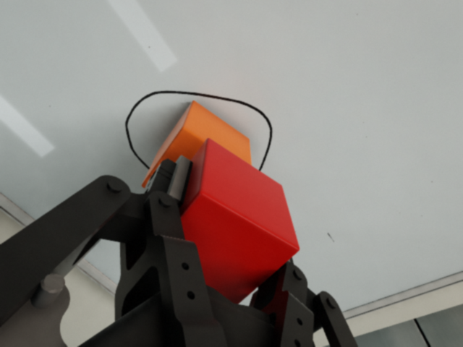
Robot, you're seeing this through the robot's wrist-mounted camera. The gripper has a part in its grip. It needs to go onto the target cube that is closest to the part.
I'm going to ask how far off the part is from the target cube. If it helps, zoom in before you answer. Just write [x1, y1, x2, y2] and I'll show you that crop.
[100, 50, 380, 330]
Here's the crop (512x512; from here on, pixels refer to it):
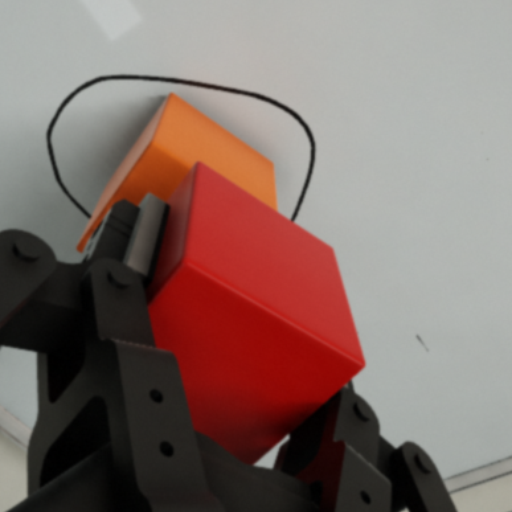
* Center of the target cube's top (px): [175, 239]
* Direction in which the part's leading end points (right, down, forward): [-0.01, -0.50, 0.86]
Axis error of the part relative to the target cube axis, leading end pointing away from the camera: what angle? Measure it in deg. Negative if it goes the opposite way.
1
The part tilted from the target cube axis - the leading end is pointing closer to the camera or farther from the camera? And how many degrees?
1° farther
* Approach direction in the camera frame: [0.02, -0.52, 0.85]
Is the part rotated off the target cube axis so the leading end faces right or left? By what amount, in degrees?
1° left
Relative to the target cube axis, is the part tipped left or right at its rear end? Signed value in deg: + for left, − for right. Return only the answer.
-1
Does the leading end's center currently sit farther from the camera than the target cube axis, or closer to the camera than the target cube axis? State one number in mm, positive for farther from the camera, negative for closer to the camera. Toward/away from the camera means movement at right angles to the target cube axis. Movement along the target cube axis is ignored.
-4
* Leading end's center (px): [220, 262]
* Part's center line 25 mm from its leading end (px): [217, 315]
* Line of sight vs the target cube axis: 34°
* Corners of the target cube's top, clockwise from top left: [151, 141], [280, 227], [196, 319], [74, 250]
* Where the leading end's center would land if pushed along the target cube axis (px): [222, 235]
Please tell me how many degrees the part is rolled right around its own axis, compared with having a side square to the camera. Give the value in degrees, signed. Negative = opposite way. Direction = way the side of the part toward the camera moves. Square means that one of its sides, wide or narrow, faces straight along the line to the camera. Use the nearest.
33
